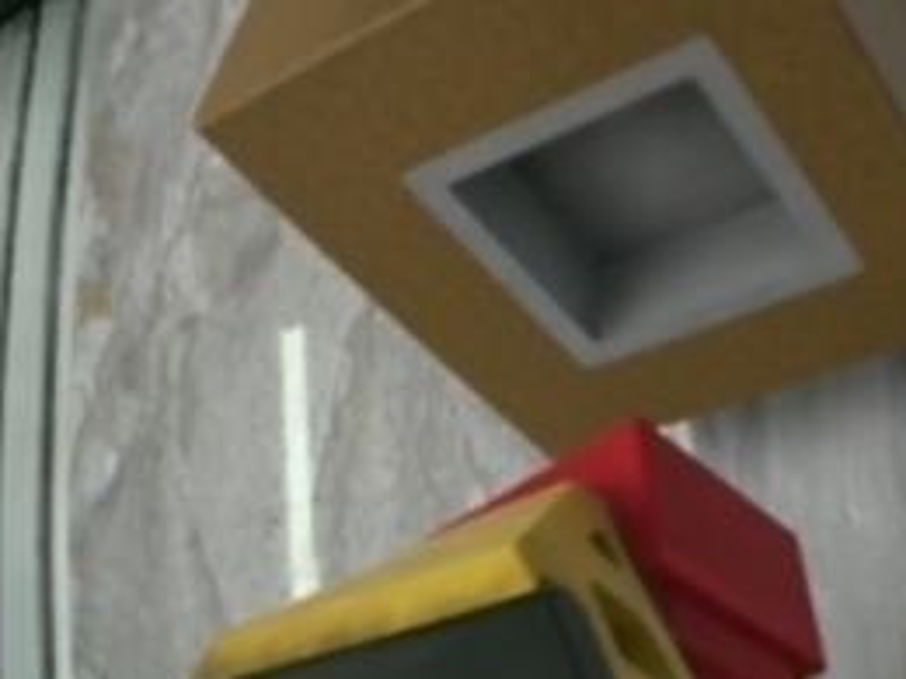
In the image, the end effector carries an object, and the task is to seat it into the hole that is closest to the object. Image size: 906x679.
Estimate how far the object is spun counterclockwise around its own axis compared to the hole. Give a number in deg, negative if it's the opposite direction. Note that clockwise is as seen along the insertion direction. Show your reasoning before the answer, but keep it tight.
Across its leading end, its midline runs from [514, 593] to [725, 479]
Matched to the hole, that would run from [504, 586] to [734, 487]
So it's rolled about 7° counterclockwise
=> 7
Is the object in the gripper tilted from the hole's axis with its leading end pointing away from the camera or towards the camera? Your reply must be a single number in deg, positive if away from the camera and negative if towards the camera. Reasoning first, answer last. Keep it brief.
Leading end at [614, 540]
10 mm back along its center line: [622, 611]
If it were straight, that would be at [610, 616]
The difference has a component of 4.4 px towards the camera
At about 3.9 px/mm, that's 4.4 / 3.9 = 1.1 mm
Its back end leans asin(1.1 / 10) = 6° that way, so its leading end points away from the camera
=> 6
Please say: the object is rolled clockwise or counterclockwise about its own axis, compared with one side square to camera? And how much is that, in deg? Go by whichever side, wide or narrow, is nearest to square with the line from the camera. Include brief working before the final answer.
Across its leading end, its midline runs from [514, 593] to [725, 479]
Square to the camera, that would run from [479, 552] to [749, 524]
So it's rolled about 35° counterclockwise
=> 35 degrees counterclockwise
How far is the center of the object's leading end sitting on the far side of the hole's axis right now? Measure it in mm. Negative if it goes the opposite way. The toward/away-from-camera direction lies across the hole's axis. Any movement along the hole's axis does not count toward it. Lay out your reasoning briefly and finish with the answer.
Leading end at [614, 540], hole at [638, 224]
Gap along the axis ≈ 37.7 mm
Pushed straight in, it lands at [627, 299]
Its miss has a component of 74.8 px away from the camera
Scale that way ≈ 5.18 px/mm
Offset = 74.8 / 5.18 = 14.4 mm
=> 14.4
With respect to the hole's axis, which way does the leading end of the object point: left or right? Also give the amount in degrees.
7 degrees left
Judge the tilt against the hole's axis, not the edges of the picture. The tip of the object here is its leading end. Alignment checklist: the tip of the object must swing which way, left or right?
right
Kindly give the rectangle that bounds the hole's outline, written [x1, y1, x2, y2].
[444, 74, 823, 344]
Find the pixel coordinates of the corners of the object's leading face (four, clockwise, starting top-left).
[421, 538], [638, 411], [800, 536], [596, 640]
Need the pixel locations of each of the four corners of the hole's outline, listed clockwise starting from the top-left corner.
[444, 185], [692, 74], [823, 260], [595, 344]
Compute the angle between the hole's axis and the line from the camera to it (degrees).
45
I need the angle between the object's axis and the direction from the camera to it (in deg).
54
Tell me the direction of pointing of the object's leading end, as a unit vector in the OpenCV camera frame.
[-0.08, -0.59, 0.81]
